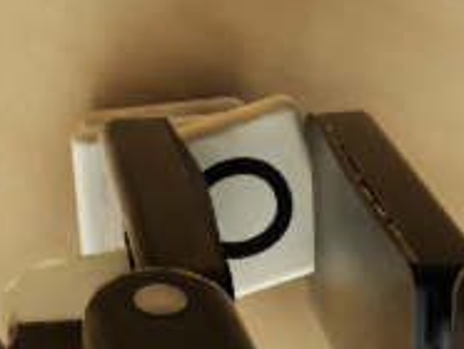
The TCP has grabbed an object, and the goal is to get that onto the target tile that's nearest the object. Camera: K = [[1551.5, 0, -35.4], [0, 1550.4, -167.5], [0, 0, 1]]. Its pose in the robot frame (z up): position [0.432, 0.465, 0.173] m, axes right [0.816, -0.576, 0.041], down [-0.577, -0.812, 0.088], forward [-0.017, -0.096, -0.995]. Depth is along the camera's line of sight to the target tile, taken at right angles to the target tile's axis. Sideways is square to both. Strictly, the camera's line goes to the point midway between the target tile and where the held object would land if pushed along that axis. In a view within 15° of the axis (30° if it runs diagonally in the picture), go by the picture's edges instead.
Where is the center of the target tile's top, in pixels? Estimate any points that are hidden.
[166, 211]

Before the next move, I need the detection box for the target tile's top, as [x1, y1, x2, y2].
[72, 117, 258, 303]

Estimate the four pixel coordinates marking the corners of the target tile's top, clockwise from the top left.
[72, 136], [244, 117], [258, 285], [88, 303]

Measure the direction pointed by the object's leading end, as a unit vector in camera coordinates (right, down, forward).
[-0.03, -0.06, 1.00]

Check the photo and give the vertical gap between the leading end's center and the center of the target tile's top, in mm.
2 mm

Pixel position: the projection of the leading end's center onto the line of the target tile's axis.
[169, 217]

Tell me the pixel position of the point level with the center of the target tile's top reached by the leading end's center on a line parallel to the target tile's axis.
[227, 191]

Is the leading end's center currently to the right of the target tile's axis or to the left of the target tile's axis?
right

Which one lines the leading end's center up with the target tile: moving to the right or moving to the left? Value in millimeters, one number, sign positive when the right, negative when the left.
-7

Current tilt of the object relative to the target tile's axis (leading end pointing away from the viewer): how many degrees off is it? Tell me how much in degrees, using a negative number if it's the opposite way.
1

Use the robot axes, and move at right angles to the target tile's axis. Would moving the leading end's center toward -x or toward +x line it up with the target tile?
-x

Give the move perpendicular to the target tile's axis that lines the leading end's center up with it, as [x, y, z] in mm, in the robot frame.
[-6.7, 2.1, 0.0]

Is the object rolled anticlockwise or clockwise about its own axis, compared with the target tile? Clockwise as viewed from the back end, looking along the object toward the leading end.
anticlockwise

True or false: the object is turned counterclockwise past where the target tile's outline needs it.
True

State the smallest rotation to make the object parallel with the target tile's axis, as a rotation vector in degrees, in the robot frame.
[1, 0, 0]

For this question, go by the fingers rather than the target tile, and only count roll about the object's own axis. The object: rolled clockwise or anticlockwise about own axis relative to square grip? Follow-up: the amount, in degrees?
anticlockwise, 16°

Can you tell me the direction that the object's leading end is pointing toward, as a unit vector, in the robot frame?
[-0.01, -0.03, -1.00]
